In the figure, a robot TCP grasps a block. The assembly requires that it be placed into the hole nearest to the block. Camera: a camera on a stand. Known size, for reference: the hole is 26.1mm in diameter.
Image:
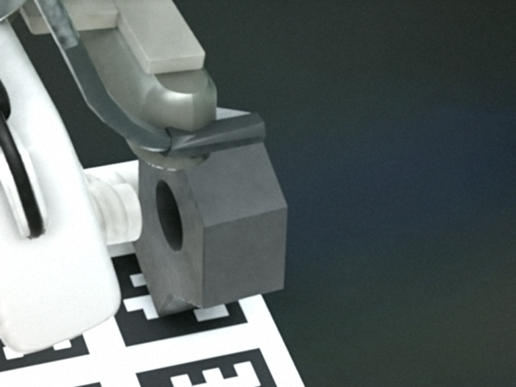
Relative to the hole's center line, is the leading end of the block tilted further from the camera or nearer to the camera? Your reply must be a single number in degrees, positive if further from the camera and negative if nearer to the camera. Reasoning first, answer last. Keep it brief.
Leading end at [131, 211]
10 mm back along its center line: [104, 215]
If it were straight, that would be at [104, 218]
The difference has a component of 0.6 px nearer to the camera
At about 0.75 px/mm, that's 0.6 / 0.75 = 0.8 mm
Its back end leans asin(0.8 / 10) = 5° that way, so its leading end points further from the camera
Answer: +5
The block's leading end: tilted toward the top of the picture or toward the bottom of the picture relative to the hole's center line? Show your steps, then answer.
Leading end at [131, 211]
10 mm back along its center line: [104, 215]
If it were straight, that would be at [104, 218]
The difference has a component of 2.2 px toward the top of the picture
At about 2.9 px/mm, that's 2.2 / 2.9 = 0.8 mm
Its back end leans asin(0.8 / 10) = 5° that way, so its leading end points toward the bottom of the picture
Answer: down
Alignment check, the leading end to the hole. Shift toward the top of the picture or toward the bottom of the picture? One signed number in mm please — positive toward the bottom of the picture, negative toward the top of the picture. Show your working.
Leading end at [131, 211], hole at [169, 216]
Gap along the axis ≈ 12.9 mm
Pushed straight in, it lands at [166, 203]
Its miss has a component of 13.0 px toward the top of the picture
Scale that way ≈ 2.86 px/mm
Offset = 13.0 / 2.86 = 4.5 mm
Answer: +4.5
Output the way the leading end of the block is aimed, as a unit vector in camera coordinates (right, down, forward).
[0.90, -0.14, 0.40]
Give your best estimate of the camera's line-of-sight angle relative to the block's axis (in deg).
70
